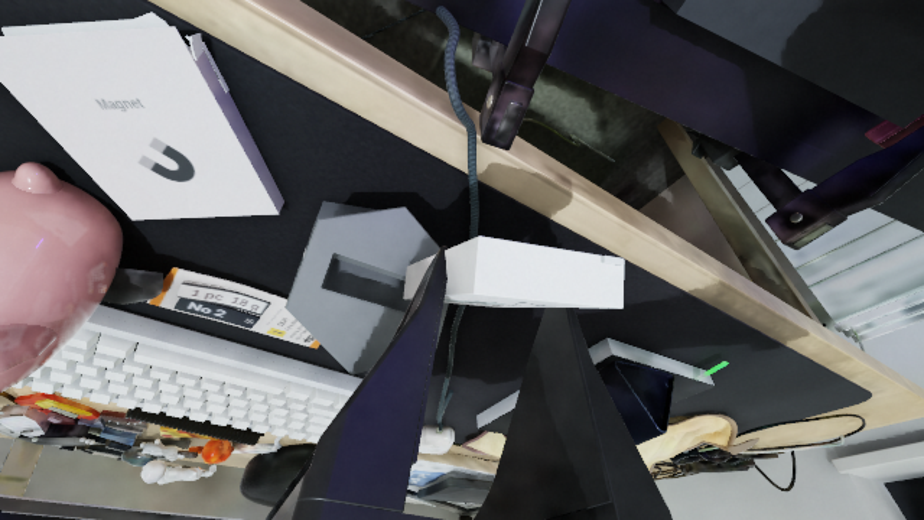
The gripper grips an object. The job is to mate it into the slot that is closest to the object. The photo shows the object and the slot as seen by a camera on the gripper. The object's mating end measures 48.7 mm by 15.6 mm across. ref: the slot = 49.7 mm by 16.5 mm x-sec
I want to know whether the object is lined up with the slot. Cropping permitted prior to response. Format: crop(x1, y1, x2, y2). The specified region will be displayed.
crop(210, 70, 640, 500)
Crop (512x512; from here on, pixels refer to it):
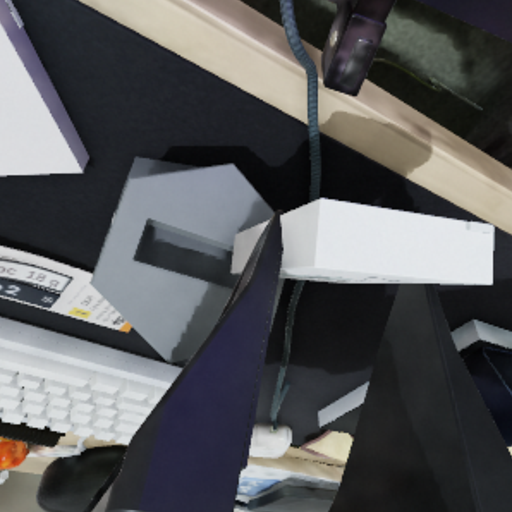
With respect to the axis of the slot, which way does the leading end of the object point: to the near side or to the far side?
far side
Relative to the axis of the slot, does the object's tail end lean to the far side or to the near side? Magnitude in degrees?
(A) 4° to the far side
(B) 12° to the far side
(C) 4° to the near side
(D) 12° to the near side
C
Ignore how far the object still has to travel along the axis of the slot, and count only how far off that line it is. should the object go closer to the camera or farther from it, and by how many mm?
closer to the camera, 34.8 mm
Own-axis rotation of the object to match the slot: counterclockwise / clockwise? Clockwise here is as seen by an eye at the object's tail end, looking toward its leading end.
clockwise
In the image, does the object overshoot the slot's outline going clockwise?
No.
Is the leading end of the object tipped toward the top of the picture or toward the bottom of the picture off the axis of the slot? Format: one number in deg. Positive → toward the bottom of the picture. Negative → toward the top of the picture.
1
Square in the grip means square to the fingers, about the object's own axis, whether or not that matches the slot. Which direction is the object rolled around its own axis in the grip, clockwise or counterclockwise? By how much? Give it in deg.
12° counterclockwise
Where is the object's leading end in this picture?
(290,259)
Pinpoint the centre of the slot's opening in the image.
(203,258)
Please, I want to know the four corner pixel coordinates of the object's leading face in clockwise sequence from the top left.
(234,234), (344,247), (342,283), (230,273)
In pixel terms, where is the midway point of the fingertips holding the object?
(348,251)
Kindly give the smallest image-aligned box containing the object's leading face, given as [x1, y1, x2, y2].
[230, 234, 344, 283]
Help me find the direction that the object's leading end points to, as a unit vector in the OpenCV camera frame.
[-0.35, 0.11, 0.93]
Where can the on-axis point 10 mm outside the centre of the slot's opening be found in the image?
(209,257)
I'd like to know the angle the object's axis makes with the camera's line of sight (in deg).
20
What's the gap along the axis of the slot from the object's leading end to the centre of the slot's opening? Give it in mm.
Can't tell exactly when looking along the axis: about 0 to 8 mm. A side view would help.
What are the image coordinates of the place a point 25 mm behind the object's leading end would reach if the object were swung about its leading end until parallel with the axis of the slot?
(317,257)
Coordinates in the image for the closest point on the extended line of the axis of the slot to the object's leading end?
(206,258)
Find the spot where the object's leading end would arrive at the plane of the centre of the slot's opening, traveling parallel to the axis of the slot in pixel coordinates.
(286,260)
